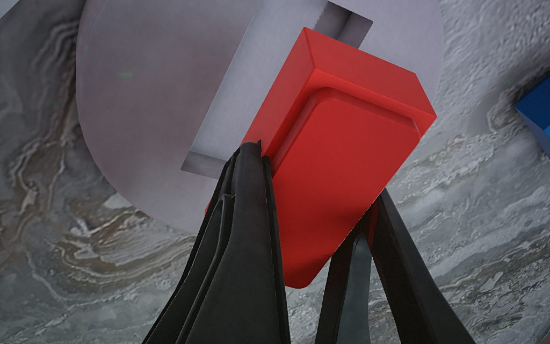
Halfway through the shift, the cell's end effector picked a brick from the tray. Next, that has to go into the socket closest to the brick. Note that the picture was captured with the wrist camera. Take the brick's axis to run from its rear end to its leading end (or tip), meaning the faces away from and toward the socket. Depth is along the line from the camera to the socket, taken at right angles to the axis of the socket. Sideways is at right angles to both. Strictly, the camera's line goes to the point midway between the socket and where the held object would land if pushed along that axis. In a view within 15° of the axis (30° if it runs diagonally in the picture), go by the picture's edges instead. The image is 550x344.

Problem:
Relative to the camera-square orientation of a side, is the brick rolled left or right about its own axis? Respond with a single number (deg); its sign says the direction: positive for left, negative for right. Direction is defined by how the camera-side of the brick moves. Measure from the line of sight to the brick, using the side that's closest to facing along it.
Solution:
-35

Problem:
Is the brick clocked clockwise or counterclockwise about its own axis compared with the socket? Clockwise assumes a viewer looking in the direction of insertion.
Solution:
counterclockwise

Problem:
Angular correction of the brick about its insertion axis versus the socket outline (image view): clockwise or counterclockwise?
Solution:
clockwise

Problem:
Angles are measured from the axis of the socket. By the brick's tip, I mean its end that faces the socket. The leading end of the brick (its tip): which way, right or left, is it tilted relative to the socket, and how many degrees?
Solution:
Right, 12°

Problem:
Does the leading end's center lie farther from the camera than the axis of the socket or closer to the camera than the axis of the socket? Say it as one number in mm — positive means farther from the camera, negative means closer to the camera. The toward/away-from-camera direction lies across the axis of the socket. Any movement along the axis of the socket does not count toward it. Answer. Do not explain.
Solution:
-1.7

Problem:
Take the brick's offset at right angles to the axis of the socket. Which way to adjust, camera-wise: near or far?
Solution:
Far.
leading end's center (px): (301,147)
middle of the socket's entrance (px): (273,98)
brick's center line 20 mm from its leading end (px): (310,197)
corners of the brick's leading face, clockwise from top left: (303,25), (416,73), (299,238), (204,210)
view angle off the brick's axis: 38 deg
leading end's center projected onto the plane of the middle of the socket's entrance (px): (271,94)
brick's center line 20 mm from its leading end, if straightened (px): (326,191)
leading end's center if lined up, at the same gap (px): (303,152)
